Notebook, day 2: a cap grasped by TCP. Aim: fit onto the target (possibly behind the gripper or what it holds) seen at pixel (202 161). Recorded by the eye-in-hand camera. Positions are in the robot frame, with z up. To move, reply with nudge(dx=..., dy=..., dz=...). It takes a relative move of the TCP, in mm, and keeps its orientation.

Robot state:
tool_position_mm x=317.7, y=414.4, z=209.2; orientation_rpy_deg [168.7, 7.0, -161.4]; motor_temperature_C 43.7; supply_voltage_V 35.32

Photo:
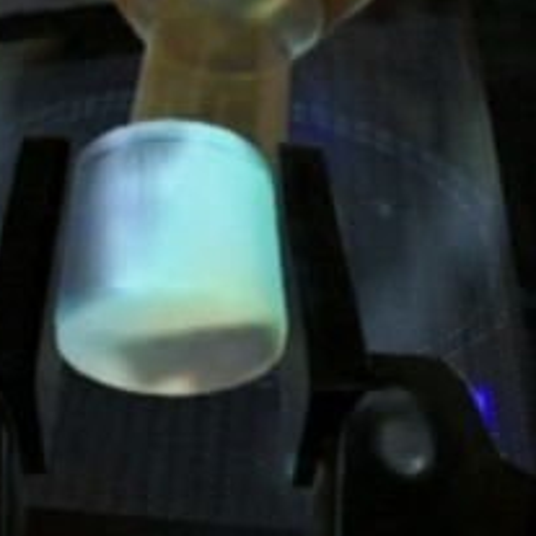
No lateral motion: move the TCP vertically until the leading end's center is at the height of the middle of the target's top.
nudge(dx=0.0, dy=0.0, dz=-4.9)
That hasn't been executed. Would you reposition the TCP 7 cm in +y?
nudge(dx=0.0, dy=70.0, dz=0.0)
